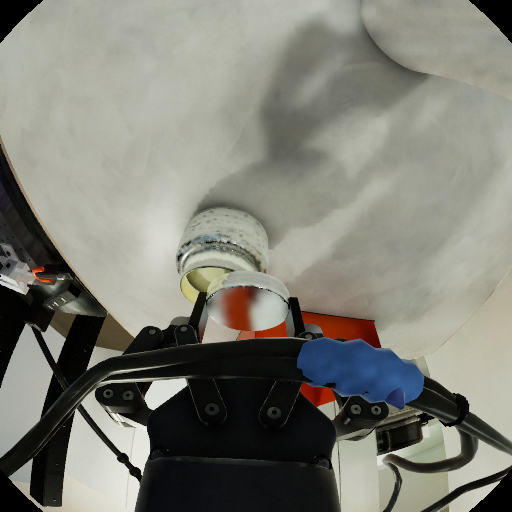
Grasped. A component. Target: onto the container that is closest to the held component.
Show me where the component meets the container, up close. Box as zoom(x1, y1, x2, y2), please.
zoom(170, 210, 410, 450)
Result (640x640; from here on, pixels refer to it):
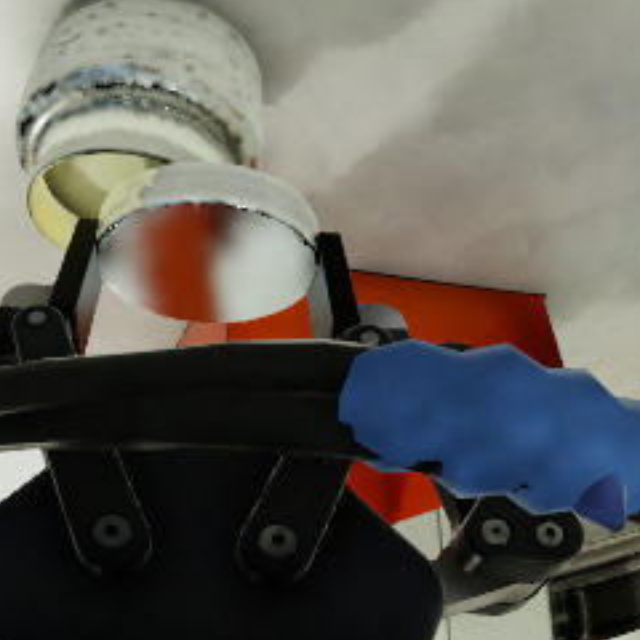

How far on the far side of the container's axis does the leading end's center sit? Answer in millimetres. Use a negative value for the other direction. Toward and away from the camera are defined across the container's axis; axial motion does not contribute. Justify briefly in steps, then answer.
Leading end at (208, 234), container at (125, 220)
Gap along the axis ≈ 1.4 mm
Pushed straight on, it lands at (208, 230)
Its miss has a component of 1.1 px away from the camera
Scale that way ≈ 2.03 px/mm
Offset = 1.1 / 2.03 = 0.5 mm
Final answer: +0.5

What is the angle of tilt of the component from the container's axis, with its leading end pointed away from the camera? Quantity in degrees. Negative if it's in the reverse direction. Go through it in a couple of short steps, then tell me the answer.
If it were straight, the component would be seen about 55° from end-on
It's seen about 54° from end-on
Its rear end leans 55 - 54 = 1° toward the camera, so its leading end points away from the camera
Final answer: +1

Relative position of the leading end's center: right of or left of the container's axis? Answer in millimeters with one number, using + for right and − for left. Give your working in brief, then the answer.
Leading end at (208, 234), container at (125, 220)
Gap along the axis ≈ 1.4 mm
Pushed straight on, it lands at (208, 230)
Its miss has a component of 83.6 px right
Scale that way ≈ 3.47 px/mm
Offset = 83.6 / 3.47 = 24.1 mm
Final answer: +24.1

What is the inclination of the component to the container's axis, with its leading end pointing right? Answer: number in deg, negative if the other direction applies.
+1

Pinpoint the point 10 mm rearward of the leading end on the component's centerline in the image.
(206, 263)

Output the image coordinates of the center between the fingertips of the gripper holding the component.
(207, 251)

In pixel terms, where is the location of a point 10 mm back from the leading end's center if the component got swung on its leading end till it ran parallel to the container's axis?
(206, 263)

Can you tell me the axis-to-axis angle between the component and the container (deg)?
1°
